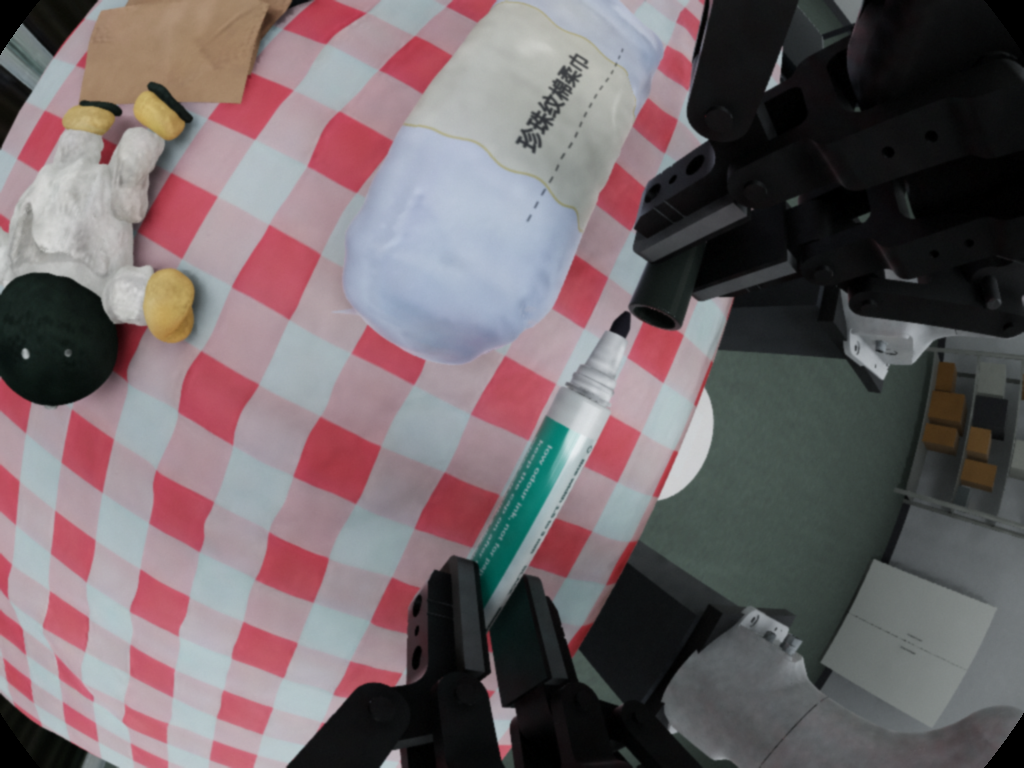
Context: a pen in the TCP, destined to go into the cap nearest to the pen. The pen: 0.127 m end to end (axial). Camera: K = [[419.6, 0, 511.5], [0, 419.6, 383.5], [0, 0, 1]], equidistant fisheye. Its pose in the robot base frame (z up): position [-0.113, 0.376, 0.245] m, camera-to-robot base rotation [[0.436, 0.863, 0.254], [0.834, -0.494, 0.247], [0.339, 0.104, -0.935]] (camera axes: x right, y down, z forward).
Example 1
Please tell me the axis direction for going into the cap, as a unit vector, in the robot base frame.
[-0.60, 0.80, 0.00]
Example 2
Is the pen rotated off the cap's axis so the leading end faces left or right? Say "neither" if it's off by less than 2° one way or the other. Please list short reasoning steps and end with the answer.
Leading end at (627, 312)
50 mm back along its center line: (547, 474)
If it were straight, that would be at (555, 479)
The difference has a component of 10.0 px left
At about 3.66 px/mm, that's 10.0 / 3.66 = 2.7 mm
Its back end leans asin(2.7 / 50) = 3° that way, so its leading end points right
=> Right
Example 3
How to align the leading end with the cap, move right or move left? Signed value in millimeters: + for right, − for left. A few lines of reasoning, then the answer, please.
Leading end at (627, 312), cap at (654, 317)
Gap along the axis ≈ 2.1 mm
Pushed straight in, it lands at (630, 305)
Its miss has a component of 26.5 px left
Scale that way ≈ 3.55 px/mm
Offset = 26.5 / 3.55 = 7.5 mm
=> 7.5
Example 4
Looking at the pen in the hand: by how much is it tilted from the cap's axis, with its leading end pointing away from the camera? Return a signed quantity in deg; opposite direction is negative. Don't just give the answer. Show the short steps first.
If it were straight, the pen would be seen about 72° from end-on
It's seen about 76° from end-on
Its back end leans 76 - 72 = 4° away from the camera, so its leading end points toward the camera
=> -4
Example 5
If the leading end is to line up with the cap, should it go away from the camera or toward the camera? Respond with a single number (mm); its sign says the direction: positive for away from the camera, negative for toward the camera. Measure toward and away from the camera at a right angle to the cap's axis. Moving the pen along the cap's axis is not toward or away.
2.0
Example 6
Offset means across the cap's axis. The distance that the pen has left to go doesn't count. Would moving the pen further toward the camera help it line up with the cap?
No
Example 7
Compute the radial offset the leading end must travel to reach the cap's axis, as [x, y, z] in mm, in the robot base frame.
[5.9, 4.4, 2.4]
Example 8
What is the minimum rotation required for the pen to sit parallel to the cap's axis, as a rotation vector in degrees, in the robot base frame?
[-4, -3, 0]
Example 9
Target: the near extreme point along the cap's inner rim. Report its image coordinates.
(657, 311)
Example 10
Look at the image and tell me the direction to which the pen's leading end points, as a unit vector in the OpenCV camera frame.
[0.45, -0.89, -0.04]
